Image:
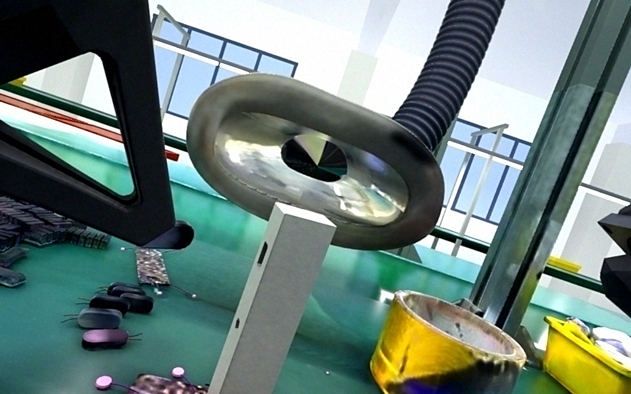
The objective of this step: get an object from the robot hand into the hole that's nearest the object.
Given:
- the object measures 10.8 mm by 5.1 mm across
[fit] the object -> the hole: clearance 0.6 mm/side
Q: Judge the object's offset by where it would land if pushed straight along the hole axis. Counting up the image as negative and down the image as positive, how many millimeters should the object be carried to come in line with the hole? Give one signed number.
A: +2.2 mm
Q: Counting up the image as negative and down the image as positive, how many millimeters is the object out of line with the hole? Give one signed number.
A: -2.2 mm
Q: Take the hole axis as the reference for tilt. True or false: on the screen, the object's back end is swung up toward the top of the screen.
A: False
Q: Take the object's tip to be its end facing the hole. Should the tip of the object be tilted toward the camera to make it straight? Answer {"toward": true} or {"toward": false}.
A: {"toward": true}
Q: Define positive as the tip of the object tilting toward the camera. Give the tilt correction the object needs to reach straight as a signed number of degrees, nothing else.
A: 14.4
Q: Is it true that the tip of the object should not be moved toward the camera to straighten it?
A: No
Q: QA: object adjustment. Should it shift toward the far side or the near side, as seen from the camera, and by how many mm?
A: Near side, 2.5 mm
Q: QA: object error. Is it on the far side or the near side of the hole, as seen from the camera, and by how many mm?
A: Far side, 2.5 mm
